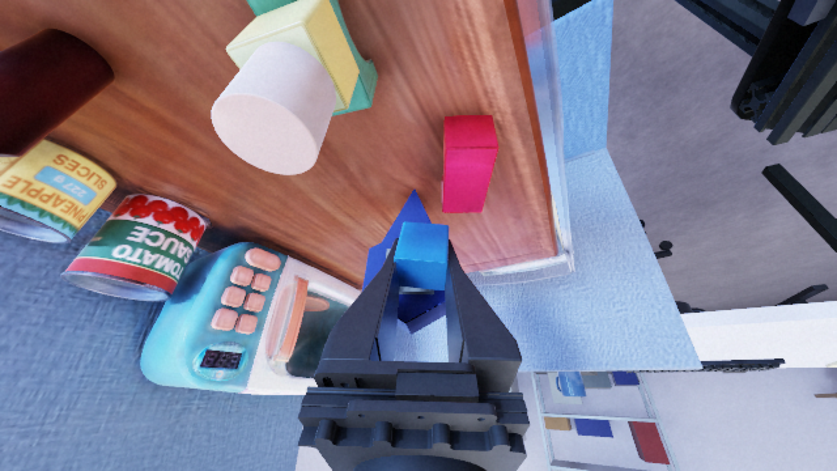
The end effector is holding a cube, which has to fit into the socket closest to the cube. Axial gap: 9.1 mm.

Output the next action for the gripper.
Swing the cube's tail end 5 deg left and 9 deg towards the camera, pivoting on its leading end. Roll it 5 deg counterclockwise, as seen from its tail end. Move the cube 10 mm left and 6 mm away from the camera. Then slide it straight in.

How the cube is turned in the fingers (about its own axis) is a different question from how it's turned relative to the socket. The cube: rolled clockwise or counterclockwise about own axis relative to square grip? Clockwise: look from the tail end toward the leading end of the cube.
clockwise

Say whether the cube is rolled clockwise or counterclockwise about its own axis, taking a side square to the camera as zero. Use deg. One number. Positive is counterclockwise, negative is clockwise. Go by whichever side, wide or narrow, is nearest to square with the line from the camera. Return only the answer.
-7

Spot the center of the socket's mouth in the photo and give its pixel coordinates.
x=409, y=270

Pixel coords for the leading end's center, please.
x=423, y=269

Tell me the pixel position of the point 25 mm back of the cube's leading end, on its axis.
x=423, y=244

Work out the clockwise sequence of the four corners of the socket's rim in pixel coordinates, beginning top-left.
x=389, y=251, x=431, y=251, x=430, y=291, x=384, y=291

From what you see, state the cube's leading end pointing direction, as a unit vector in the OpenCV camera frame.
[0.02, 0.68, 0.73]

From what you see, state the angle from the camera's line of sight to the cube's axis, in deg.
35 deg

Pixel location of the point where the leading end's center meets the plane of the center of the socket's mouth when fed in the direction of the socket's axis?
x=424, y=275
